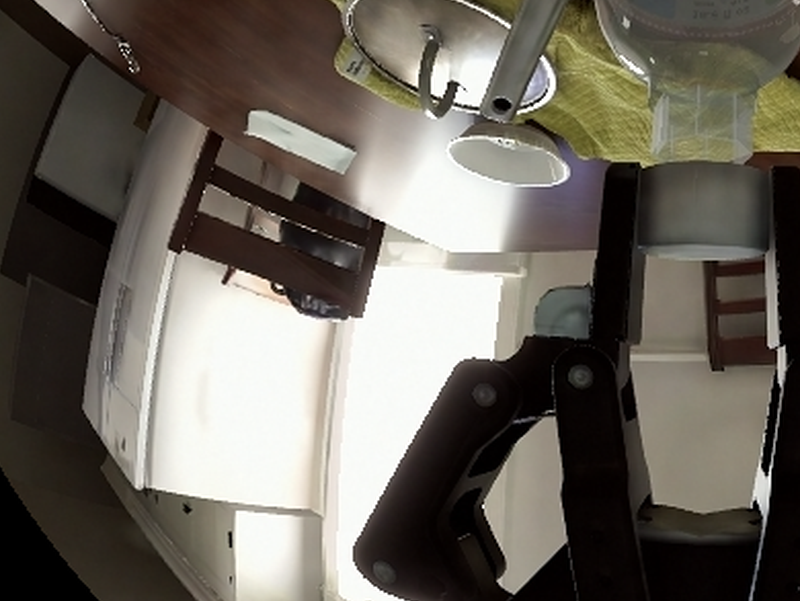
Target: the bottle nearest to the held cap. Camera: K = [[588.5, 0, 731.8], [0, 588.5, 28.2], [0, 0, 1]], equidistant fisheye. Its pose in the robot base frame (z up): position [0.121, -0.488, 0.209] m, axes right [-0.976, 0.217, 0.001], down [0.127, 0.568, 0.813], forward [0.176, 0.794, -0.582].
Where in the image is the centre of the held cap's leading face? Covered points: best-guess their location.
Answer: [702, 179]
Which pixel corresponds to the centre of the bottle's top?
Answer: [701, 155]
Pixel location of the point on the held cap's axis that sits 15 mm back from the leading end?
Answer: [701, 245]
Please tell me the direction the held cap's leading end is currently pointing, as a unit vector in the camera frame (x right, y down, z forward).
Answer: [0.00, -0.87, 0.49]
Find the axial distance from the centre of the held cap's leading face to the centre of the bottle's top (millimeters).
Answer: 9.6 mm
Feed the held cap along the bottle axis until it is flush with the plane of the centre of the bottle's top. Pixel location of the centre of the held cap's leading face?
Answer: [703, 139]
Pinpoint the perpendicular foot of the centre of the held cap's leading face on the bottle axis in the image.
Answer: [700, 192]
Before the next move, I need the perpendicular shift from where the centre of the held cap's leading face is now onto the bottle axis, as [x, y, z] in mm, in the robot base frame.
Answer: [2.7, 8.6, 0.0]
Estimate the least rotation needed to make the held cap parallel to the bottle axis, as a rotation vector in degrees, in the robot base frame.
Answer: [6, -1, 0]
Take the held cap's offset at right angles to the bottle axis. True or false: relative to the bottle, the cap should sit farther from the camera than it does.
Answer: True
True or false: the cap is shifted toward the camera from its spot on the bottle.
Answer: True
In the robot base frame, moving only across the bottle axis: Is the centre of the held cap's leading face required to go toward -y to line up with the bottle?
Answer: no
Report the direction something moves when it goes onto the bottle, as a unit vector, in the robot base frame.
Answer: [0.00, 0.00, -1.00]
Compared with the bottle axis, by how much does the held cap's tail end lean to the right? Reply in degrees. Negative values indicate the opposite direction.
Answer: 0
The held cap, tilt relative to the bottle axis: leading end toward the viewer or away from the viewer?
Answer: toward
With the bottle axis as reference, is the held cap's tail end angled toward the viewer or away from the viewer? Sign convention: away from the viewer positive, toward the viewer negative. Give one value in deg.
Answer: +6
